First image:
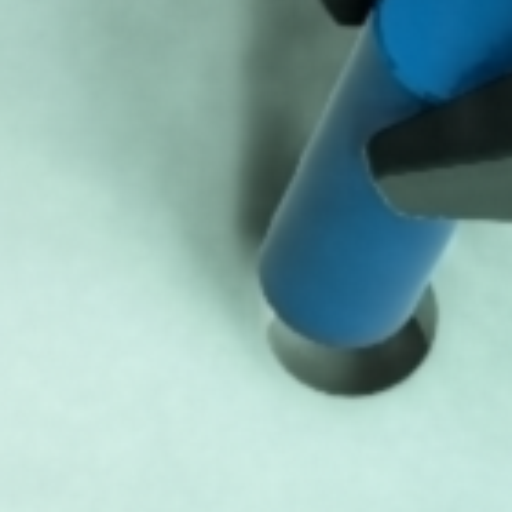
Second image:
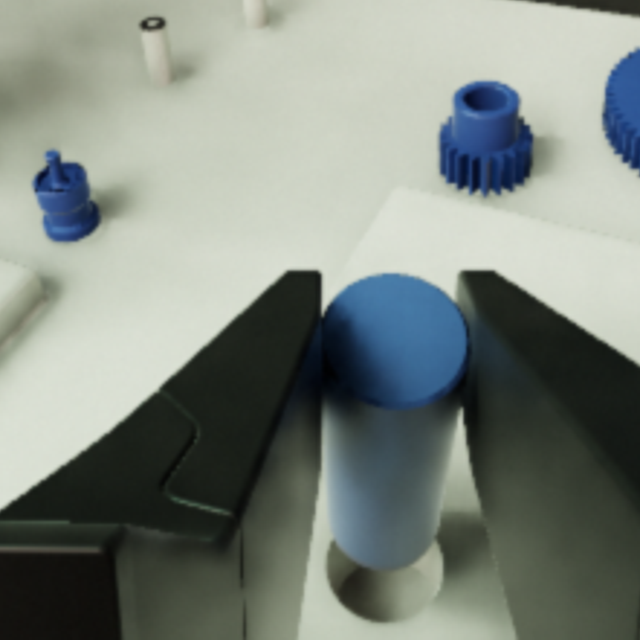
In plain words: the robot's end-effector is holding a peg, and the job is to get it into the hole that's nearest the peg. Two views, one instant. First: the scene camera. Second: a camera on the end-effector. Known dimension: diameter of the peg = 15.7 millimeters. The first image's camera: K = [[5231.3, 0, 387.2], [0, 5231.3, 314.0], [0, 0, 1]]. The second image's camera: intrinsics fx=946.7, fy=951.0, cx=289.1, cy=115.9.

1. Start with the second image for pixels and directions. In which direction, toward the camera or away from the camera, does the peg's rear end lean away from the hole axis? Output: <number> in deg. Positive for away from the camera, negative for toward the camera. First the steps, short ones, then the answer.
Leading end at (382, 512)
30 mm back along its center line: (389, 417)
If it were straight, that would be at (372, 371)
The difference has a component of 43.2 px toward the camera
At about 6.81 px/mm, that's 43.2 / 6.81 = 6.3 mm
Its rear end leans asin(6.3 / 30) = 12° that way, so its leading end points away from the camera
Final answer: -12
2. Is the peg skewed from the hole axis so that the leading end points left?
Yes
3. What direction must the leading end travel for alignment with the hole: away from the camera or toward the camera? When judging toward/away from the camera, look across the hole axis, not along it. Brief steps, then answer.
The second image: leading end at (382, 512), hole at (384, 563)
The first image: leading end at (337, 276), hole at (349, 313)
Let g be the gap along the axis, d the offset away from the second image's camera, and s the offset to the right in the second image
s ≈ 0.4 mm
In the second image it looks 6.4 mm out along the axis: 0.5 g + 0.87 d = 6.4
In the first image it looks 3.4 mm out along the axis: 0.35 g - 0.34 d + 0.88 s = 3.4
Solving: g = 10.2 mm, d = 1.5 mm
Final answer: Toward
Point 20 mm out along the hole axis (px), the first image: (357, 240)
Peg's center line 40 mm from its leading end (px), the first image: (437, 77)
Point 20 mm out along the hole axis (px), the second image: (377, 481)
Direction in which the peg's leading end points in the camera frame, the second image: [0.05, 0.68, 0.73]
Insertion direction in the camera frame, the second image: [0.10, 0.81, 0.57]
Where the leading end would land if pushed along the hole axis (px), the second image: (386, 553)
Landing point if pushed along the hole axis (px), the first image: (334, 313)
